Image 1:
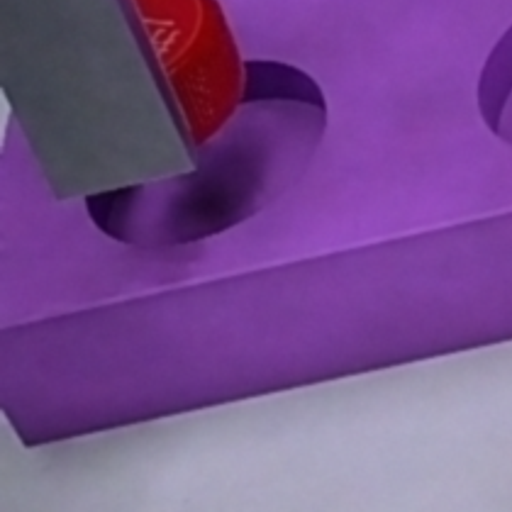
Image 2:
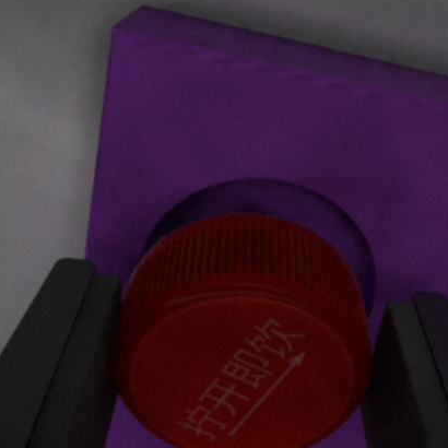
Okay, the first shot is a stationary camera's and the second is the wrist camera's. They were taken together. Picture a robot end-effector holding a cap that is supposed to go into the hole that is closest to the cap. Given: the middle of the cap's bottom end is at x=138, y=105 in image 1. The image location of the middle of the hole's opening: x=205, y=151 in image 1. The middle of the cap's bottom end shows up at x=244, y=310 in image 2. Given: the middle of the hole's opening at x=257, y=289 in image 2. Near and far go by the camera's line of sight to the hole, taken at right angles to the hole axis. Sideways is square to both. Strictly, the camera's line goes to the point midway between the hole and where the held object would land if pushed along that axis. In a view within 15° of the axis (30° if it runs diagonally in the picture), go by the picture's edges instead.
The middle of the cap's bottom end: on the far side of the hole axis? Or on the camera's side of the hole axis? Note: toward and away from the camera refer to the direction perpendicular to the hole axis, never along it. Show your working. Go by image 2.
Image 2: leading end at x=244, y=310, hole at x=257, y=289
Image 1: leading end at x=138, y=105, hole at x=205, y=151
Let g be the gap along the axis, d the offset away from image 2's camera, and s the offset to the right in image 2
s ≈ -1.6 mm
In image 2 it looks 2.7 mm out along the axis: 0.52 g + 0.85 d + 0.01 s = 2.7
In image 1 it looks 9.7 mm out along the axis: 0.8 g - 0.16 d + 0.57 s = 9.7
Solving: g = 12.4 mm, d = -4.4 mm
Answer: camera's side

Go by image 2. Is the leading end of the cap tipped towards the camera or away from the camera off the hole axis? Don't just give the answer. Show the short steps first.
Leading end at x=244, y=310
10 mm back along its center line: x=242, y=367
If it were straight, that would be at x=241, y=359
The difference has a component of 8.5 px away from the camera
At about 7.1 px/mm, that's 8.5 / 7.1 = 1.2 mm
Its rear end leans asin(1.2 / 10) = 7° that way, so its leading end points towards the camera
Answer: towards

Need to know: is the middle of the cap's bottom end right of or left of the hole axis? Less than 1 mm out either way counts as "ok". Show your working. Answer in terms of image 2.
Leading end at x=244, y=310, hole at x=257, y=289
Gap along the axis ≈ 12.3 mm
Pushed straight in, it lands at x=246, y=262
Its miss has a component of 11.1 px left
Scale that way ≈ 6.82 px/mm
Offset = 11.1 / 6.82 = 1.6 mm
Answer: left
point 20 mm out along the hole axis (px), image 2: x=255, y=377
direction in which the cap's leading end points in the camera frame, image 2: [-0.02, -0.52, 0.85]
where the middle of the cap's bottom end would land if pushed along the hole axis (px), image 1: x=175, y=170

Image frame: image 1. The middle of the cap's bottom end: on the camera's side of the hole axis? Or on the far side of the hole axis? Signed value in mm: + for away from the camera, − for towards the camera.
-0.4
